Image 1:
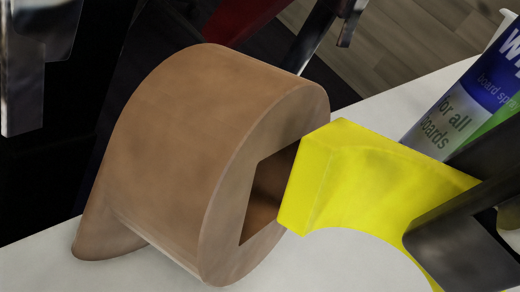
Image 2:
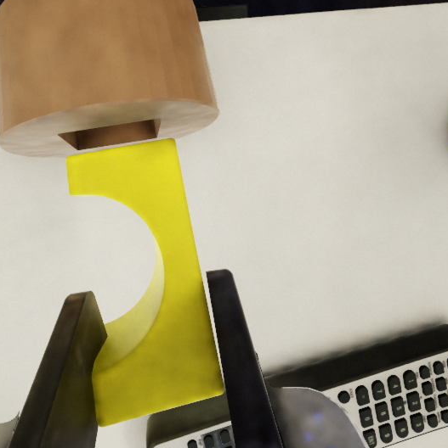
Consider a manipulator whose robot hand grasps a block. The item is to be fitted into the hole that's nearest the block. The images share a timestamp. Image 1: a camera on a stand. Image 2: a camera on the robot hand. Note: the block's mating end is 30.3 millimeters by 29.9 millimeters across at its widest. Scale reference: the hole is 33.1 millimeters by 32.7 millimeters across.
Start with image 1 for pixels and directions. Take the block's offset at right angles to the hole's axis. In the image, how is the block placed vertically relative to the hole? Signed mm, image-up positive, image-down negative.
+11.7 mm
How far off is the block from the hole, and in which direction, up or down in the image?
11.7 mm up
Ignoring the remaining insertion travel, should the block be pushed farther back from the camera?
Yes.
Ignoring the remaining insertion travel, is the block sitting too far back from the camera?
No.
